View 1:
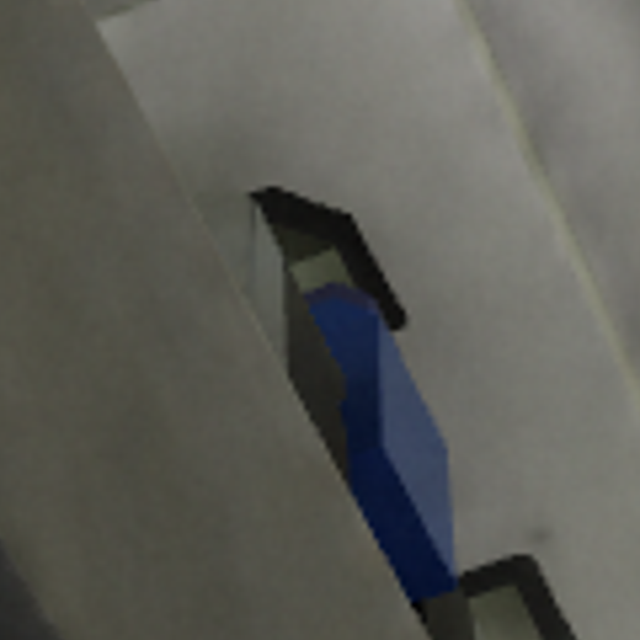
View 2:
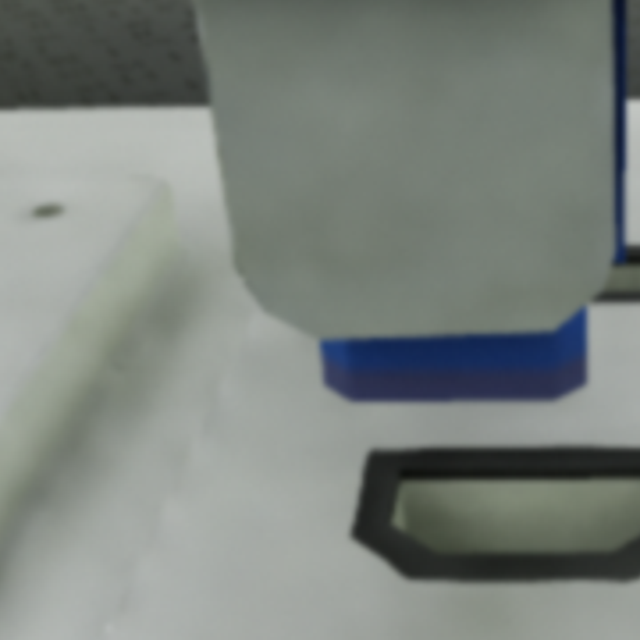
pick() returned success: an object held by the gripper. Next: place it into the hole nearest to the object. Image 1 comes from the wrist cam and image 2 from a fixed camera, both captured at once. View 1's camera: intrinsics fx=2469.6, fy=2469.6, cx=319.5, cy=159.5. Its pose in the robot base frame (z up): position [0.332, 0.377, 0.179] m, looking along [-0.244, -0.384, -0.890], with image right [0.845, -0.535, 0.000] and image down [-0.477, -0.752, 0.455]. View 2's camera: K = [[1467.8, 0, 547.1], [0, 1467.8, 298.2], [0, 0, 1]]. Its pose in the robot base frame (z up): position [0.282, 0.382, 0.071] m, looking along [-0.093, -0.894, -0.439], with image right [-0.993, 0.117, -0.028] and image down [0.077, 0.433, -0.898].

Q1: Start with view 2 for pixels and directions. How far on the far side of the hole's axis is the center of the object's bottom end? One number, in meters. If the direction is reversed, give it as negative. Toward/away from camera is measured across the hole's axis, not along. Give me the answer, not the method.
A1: 0.000
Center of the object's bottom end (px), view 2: (457, 370)
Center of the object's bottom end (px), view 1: (276, 354)
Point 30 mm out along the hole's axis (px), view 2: (510, 77)
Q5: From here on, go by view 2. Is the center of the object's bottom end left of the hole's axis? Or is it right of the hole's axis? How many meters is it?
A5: Left, 0.004 m
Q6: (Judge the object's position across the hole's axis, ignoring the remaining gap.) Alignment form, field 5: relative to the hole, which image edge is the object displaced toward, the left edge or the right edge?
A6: Left edge
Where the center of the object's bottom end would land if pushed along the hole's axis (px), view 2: (466, 509)
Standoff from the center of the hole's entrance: 0.011 m
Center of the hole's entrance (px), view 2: (527, 508)
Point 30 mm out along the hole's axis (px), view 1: (214, 532)
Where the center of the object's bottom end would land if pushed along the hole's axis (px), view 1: (278, 281)
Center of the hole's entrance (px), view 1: (229, 300)
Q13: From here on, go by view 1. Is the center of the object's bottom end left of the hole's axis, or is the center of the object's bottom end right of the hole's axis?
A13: Right
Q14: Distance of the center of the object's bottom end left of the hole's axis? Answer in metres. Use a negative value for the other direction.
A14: -0.004
